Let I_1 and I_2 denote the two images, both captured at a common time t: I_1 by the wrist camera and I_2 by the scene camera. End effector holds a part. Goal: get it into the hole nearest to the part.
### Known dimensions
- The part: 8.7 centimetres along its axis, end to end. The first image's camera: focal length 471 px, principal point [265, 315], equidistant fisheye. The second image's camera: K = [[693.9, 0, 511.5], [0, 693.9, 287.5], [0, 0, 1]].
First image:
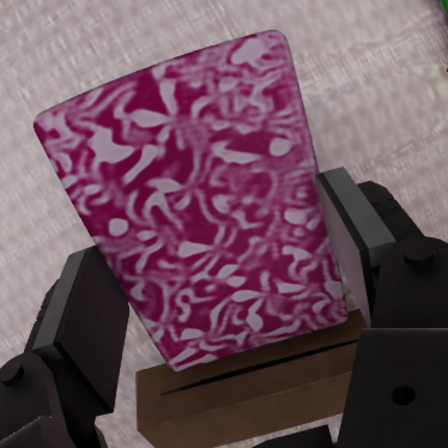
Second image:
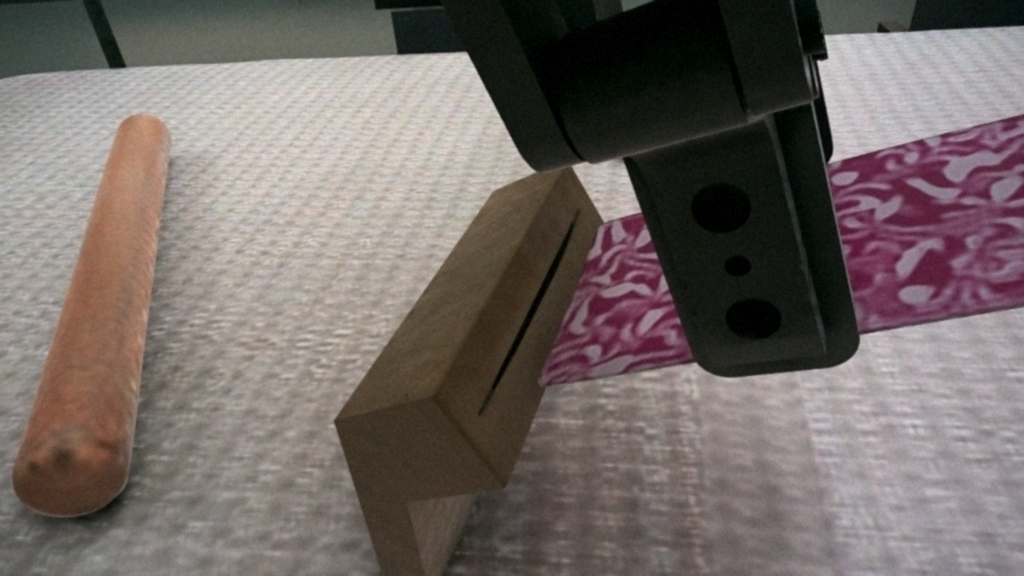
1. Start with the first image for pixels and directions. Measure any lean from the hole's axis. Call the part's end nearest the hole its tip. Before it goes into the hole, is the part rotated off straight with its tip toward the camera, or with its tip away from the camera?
It's rotated with its tip toward the camera.
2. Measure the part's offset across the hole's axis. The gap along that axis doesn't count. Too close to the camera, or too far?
Too far.
